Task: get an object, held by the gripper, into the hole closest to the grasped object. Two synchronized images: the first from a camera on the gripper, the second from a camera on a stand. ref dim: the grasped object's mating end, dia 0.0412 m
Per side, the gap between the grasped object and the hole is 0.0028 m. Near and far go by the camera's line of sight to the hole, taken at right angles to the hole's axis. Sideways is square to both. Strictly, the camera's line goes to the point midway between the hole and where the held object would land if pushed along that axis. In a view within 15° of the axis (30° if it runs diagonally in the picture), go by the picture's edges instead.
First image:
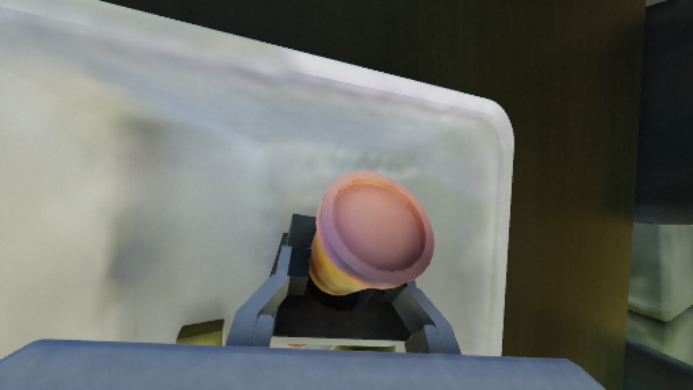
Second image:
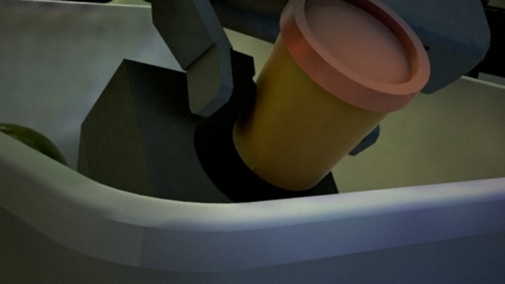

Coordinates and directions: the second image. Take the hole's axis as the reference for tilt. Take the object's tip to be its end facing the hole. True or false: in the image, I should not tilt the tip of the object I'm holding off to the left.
False

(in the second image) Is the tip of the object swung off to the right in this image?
Yes.

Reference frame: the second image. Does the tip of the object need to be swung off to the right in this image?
No.

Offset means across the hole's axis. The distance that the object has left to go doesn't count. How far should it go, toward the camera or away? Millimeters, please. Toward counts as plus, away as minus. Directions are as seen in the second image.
+3.8 mm

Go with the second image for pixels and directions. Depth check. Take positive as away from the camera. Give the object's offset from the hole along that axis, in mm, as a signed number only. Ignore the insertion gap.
+3.8

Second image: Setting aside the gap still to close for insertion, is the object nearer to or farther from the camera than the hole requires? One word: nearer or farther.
farther

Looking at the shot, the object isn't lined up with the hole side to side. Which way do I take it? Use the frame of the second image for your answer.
Left

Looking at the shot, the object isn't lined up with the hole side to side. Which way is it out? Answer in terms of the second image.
Right

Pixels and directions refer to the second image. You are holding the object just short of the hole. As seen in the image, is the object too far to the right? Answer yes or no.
Yes
